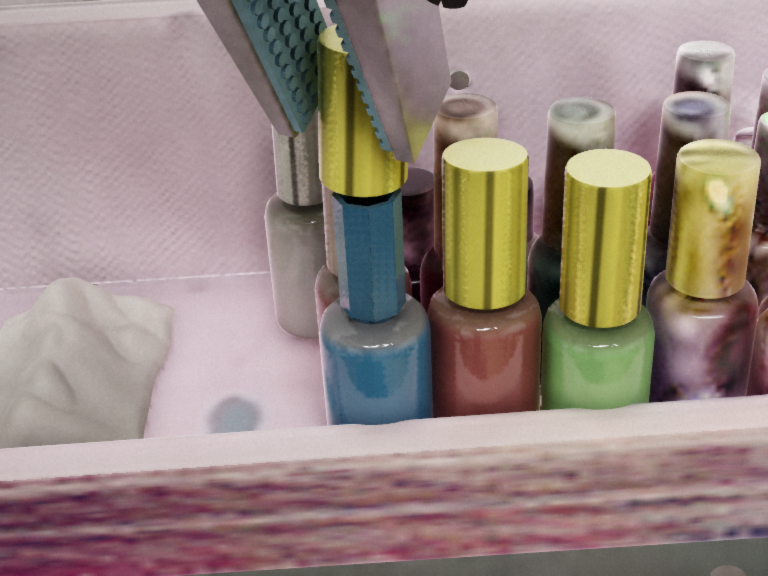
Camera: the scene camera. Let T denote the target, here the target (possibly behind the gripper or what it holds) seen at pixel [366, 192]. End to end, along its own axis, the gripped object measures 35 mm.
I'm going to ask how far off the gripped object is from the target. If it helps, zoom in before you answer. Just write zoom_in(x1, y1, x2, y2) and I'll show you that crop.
zoom_in(300, 60, 450, 210)
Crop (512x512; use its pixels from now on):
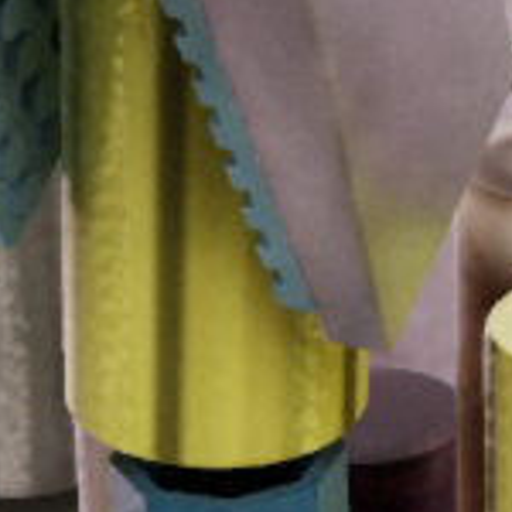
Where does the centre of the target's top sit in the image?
(227, 452)
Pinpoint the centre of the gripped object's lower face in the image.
(216, 398)
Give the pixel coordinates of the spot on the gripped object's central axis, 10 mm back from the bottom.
(216, 268)
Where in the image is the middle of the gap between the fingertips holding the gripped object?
(205, 131)
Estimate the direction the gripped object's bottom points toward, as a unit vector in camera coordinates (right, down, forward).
[-0.01, 0.84, 0.55]
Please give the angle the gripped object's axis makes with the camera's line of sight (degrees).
62
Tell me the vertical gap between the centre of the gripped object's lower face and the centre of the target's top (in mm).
2.1
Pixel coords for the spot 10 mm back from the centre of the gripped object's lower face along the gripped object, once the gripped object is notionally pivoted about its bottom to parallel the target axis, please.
(208, 268)
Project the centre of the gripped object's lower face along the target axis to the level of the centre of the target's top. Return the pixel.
(217, 424)
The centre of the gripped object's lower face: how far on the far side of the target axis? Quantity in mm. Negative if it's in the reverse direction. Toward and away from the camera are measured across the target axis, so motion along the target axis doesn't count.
4.1
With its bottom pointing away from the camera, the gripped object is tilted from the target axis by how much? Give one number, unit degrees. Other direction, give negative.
0
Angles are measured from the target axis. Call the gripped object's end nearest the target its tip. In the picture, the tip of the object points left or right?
left
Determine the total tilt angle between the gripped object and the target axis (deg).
3
